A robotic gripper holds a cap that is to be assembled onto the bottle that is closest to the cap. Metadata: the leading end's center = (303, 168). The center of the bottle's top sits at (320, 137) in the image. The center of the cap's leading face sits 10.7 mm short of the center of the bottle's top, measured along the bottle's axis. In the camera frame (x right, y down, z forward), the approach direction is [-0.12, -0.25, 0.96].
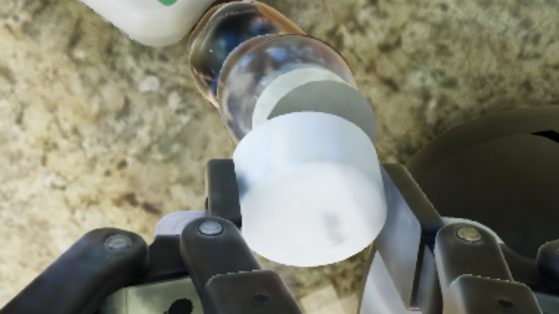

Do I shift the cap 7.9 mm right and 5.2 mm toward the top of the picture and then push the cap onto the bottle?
Not yet. Swing the cap's tail end 8.0° right and 20.4° toward the top of the picture, pivoting on its leading end. Then make that move, and push it straight on.
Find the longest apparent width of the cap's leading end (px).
147 px
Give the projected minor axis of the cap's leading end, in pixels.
107 px
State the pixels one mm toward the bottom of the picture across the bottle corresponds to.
3.2
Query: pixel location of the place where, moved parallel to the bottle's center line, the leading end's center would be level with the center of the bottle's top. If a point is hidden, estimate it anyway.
(293, 155)
